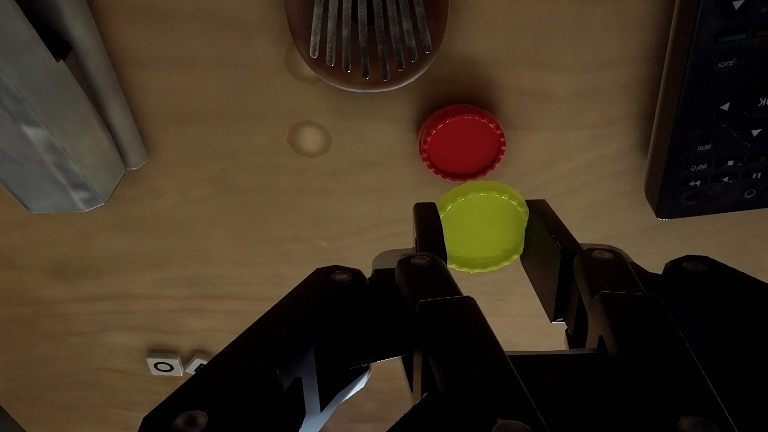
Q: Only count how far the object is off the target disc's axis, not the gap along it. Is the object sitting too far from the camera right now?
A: No
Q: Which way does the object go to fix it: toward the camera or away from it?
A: Away from the camera, 3.7 mm.
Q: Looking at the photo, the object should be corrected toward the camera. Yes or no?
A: No
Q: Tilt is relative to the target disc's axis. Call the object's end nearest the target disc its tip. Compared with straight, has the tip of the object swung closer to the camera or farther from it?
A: farther
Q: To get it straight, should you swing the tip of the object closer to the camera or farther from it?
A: closer
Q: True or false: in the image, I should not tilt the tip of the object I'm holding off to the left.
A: True
